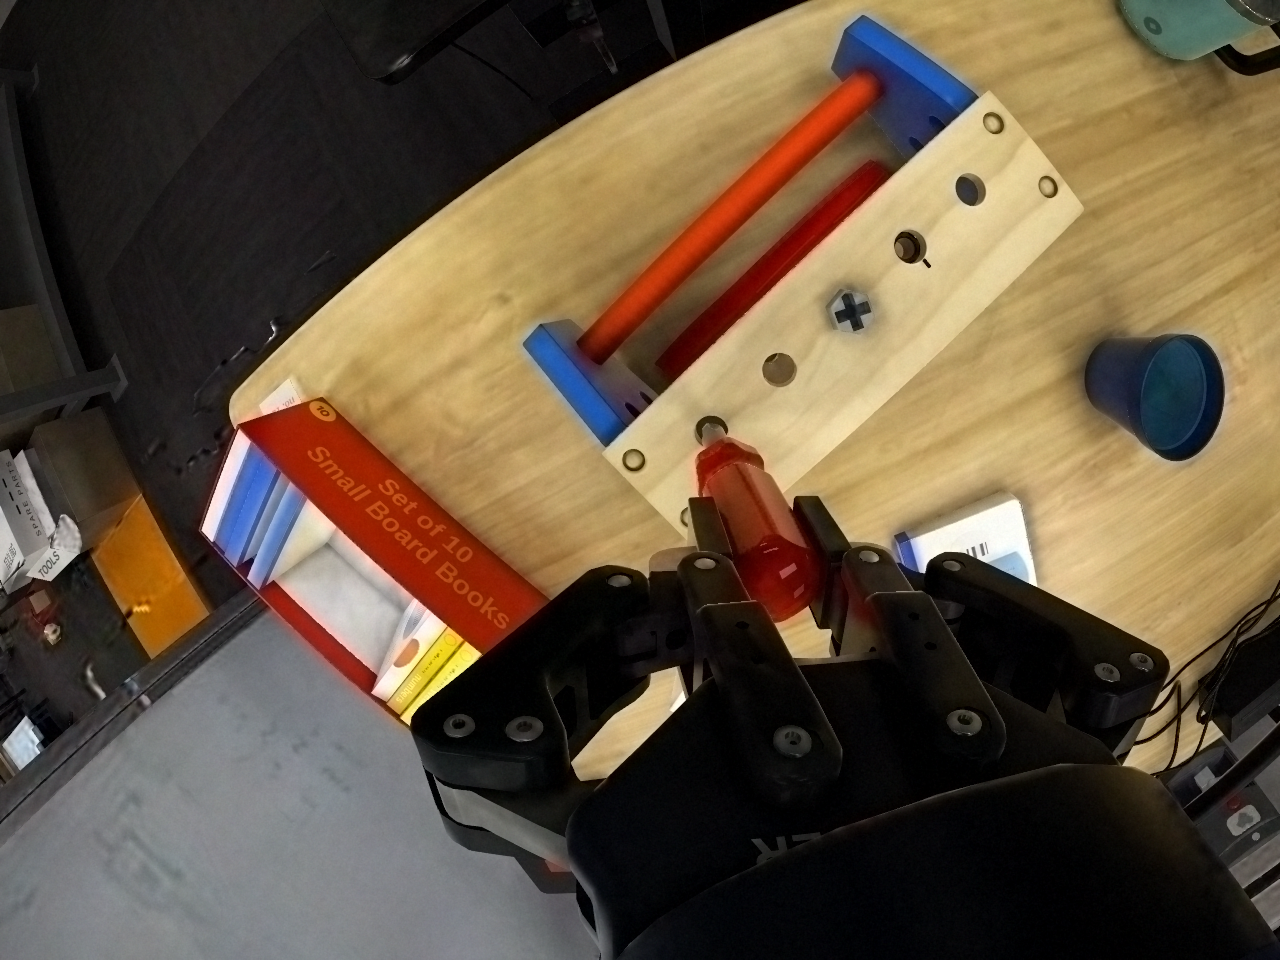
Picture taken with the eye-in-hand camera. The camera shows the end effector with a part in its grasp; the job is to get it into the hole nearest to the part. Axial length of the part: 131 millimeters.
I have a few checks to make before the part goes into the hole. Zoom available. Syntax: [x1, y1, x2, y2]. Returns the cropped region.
[660, 370, 760, 470]
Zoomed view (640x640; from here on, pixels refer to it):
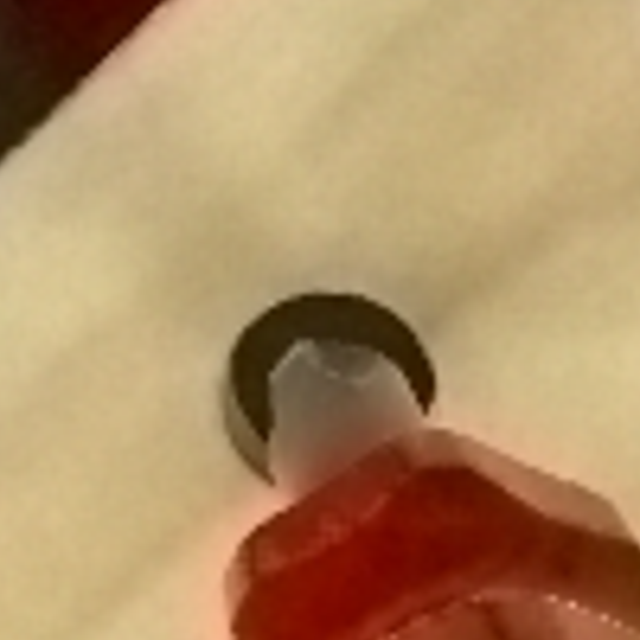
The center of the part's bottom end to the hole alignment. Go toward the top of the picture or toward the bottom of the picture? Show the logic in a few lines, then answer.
Leading end at [314, 366], hole at [329, 397]
Gap along the axis ≈ 2.5 mm
Pushed straight in, it lands at [316, 358]
Its miss has a component of 38.1 px toward the top of the picture
Scale that way ≈ 14.2 px/mm
Offset = 38.1 / 14.2 = 2.7 mm
Final answer: down
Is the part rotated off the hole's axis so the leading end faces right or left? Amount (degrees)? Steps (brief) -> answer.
Leading end at [314, 366]
30 mm back along its center line: [376, 509]
If it were straight, that would be at [292, 474]
The difference has a component of 84.4 px right
At about 16.46 px/mm, that's 84.4 / 16.46 = 5.1 mm
Its rear end leans asin(5.1 / 30) = 10° that way, so its leading end points left
Final answer: 10 degrees left
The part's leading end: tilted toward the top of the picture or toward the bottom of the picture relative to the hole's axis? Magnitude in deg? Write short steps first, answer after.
Leading end at [314, 366]
30 mm back along its center line: [376, 509]
If it were straight, that would be at [292, 474]
The difference has a component of 34.1 px toward the bottom of the picture
At about 15.97 px/mm, that's 34.1 / 15.97 = 2.1 mm
Its rear end leans asin(2.1 / 30) = 4° that way, so its leading end points toward the top of the picture
Final answer: 4 degrees up
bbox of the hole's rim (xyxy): [222, 292, 436, 500]
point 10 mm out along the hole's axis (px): [323, 431]
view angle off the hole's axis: 13 degrees
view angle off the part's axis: 18 degrees
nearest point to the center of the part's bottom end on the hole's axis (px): [327, 405]
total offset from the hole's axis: 2.8 mm
